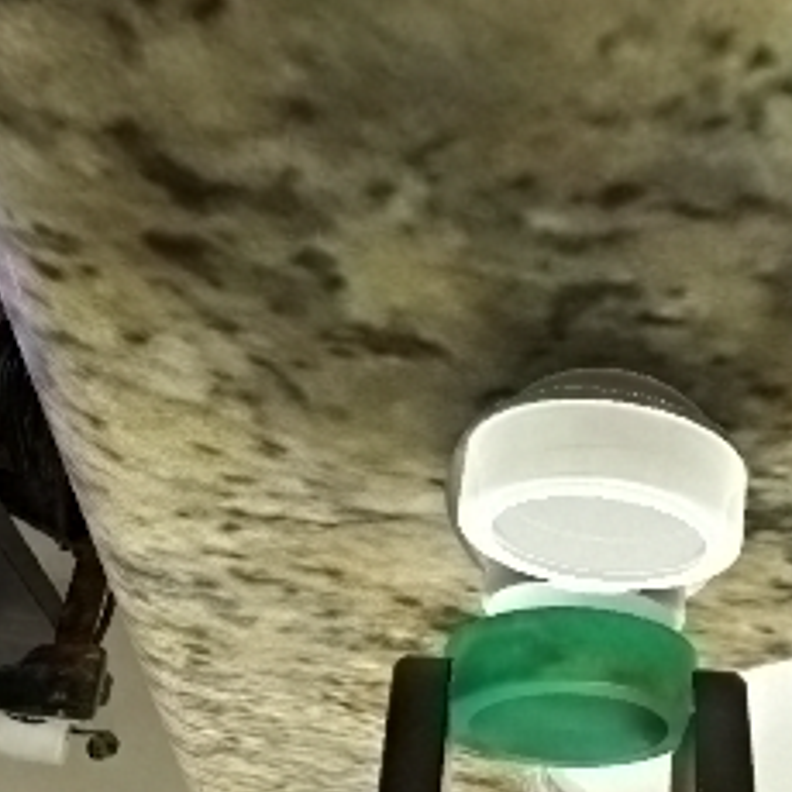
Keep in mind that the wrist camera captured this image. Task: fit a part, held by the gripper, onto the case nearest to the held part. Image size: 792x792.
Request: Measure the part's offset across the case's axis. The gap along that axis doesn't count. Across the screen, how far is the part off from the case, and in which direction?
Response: 1 mm to the left
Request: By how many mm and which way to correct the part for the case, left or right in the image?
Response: 1 mm right
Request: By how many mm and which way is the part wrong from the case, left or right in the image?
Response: 1 mm left
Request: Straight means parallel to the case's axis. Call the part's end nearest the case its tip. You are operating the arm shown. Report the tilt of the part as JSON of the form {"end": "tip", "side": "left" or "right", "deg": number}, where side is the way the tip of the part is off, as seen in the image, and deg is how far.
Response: {"end": "tip", "side": "left", "deg": 4.2}
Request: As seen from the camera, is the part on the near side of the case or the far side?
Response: near
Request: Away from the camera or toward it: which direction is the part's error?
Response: Toward the camera.
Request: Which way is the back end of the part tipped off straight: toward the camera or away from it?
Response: The back end is tipped toward the camera.
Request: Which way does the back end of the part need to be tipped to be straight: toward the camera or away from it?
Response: The back end needs to be tipped away from the camera.
